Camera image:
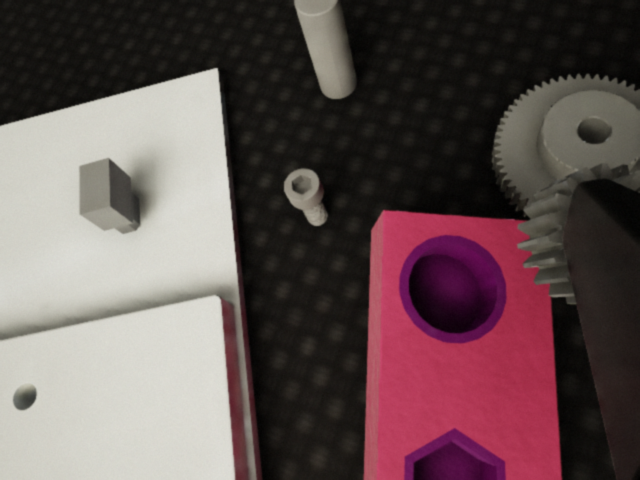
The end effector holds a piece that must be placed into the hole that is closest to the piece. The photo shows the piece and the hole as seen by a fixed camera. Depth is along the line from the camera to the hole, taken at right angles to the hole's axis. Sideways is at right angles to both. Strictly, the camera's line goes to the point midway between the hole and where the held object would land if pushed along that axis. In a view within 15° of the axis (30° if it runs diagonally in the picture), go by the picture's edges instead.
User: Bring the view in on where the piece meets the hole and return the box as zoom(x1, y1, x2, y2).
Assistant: zoom(320, 100, 640, 420)
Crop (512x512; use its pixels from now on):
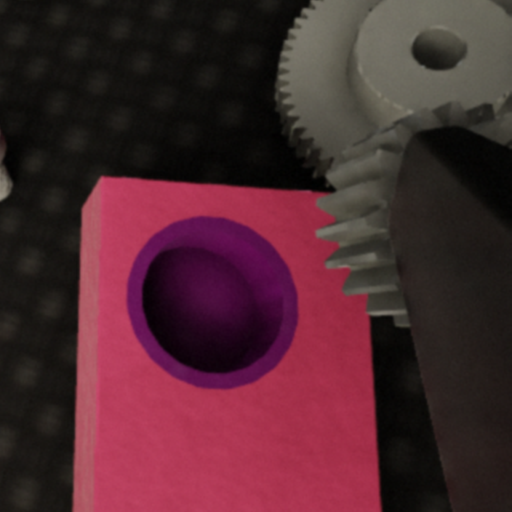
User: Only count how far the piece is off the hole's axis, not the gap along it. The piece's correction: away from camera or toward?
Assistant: Toward the camera.
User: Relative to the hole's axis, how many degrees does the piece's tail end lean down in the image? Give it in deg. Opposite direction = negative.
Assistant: 7
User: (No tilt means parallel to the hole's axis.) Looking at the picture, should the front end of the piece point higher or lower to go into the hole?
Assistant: lower
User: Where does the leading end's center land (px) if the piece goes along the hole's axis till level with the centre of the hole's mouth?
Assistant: (236, 308)
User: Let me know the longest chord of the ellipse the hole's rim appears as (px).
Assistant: 147 px
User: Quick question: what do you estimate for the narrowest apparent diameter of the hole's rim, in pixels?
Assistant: 135 px
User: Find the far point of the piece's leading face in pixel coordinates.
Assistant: (496, 184)
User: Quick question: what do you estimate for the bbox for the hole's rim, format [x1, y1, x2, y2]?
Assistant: [142, 230, 283, 373]
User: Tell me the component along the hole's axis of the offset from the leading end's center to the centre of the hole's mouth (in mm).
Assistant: 57 mm
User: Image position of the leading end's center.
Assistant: (413, 225)
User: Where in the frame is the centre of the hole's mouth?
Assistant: (213, 300)
